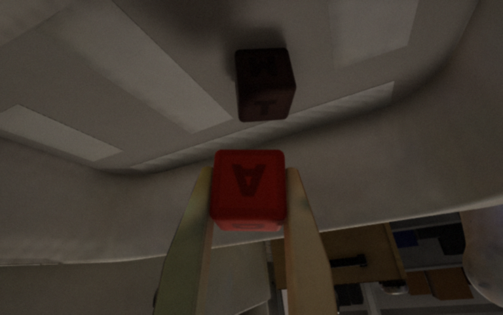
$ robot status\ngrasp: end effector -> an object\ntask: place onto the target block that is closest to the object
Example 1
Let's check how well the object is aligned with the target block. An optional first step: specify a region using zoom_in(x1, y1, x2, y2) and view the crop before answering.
zoom_in(150, 10, 380, 240)
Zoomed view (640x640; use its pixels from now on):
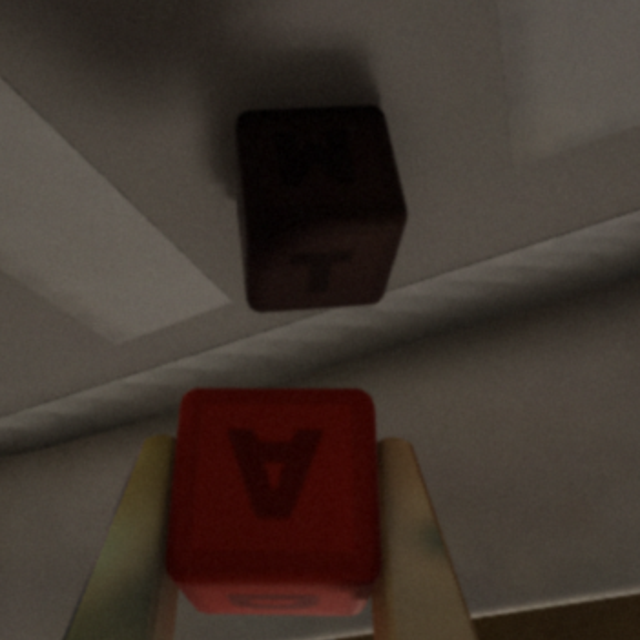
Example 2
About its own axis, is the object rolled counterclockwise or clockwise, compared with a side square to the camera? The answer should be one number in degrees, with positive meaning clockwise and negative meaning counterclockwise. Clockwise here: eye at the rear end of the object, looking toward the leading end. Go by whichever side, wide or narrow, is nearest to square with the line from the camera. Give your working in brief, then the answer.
Across its leading end, its midline runs from [196, 422] to [363, 423]
Square to the camera, that would run from [195, 420] to [363, 424]
So it's rolled about 2° counterclockwise
=> -2
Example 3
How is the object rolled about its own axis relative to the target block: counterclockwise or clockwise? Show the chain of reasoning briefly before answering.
Across its leading end, its midline runs from [196, 422] to [363, 423]
Matched to the target block, that would run from [195, 419] to [363, 425]
So it's rolled about 4° counterclockwise
=> Counterclockwise
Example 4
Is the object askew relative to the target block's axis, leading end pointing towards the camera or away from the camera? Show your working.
If it were straight, the object would be seen about 67° from end-on
It's seen about 65° from end-on
Its rear end leans 67 - 65 = 2° towards the camera, so its leading end points away from the camera
=> Away
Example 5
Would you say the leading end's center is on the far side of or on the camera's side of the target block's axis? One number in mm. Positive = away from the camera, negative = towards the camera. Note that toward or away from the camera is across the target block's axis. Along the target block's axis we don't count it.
-5.3
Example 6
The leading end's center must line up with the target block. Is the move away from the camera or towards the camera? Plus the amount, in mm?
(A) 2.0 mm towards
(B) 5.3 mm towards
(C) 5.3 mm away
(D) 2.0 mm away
C
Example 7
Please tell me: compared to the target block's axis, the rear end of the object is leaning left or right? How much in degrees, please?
7° left
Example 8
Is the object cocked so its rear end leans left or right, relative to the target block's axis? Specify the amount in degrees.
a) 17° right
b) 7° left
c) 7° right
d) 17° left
b
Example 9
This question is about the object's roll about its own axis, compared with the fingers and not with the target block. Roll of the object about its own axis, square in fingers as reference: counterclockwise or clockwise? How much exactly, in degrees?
1° counterclockwise
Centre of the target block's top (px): [323, 272]
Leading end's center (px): [279, 422]
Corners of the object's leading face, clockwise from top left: [182, 382], [371, 383], [357, 455], [206, 453]
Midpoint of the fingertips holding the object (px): [277, 458]
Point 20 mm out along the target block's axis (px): [335, 349]
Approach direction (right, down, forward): [-0.11, -0.90, 0.41]
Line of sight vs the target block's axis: 55°
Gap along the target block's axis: 37.2 mm
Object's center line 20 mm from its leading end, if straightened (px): [291, 521]
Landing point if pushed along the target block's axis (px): [261, 267]
